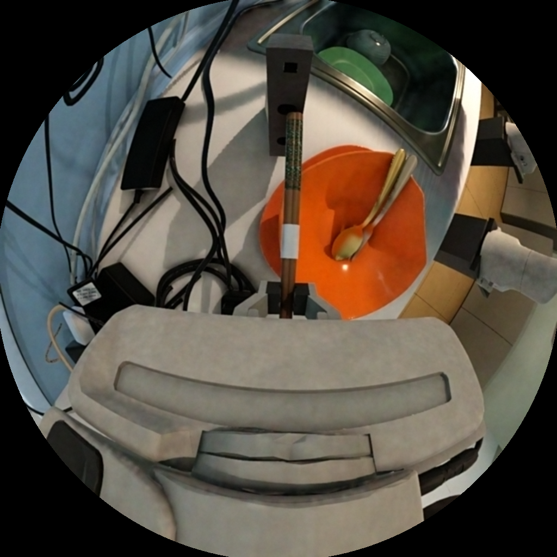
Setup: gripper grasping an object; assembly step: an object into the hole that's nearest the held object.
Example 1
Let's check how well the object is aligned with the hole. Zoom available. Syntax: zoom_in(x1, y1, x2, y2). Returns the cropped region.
zoom_in(240, 80, 340, 180)
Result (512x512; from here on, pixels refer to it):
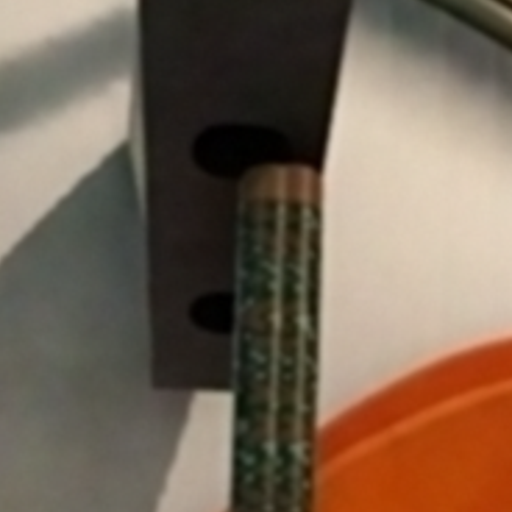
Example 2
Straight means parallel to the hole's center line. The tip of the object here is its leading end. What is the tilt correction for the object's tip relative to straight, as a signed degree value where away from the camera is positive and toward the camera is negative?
+8°
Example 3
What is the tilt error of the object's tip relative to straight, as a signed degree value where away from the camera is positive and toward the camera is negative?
-8°
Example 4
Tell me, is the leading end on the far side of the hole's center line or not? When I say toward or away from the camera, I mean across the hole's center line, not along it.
yes
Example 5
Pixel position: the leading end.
(282, 180)
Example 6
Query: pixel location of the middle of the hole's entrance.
(242, 152)
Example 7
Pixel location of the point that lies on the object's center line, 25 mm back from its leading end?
(279, 291)
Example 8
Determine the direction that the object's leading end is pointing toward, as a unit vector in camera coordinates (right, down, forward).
[0.05, -0.99, -0.10]
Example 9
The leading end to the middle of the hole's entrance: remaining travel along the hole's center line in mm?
5.4 mm
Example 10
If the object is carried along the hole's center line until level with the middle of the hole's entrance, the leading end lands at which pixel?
(282, 161)
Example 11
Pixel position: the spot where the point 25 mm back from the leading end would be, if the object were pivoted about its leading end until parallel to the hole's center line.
(280, 277)
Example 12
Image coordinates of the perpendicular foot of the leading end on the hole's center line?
(241, 171)
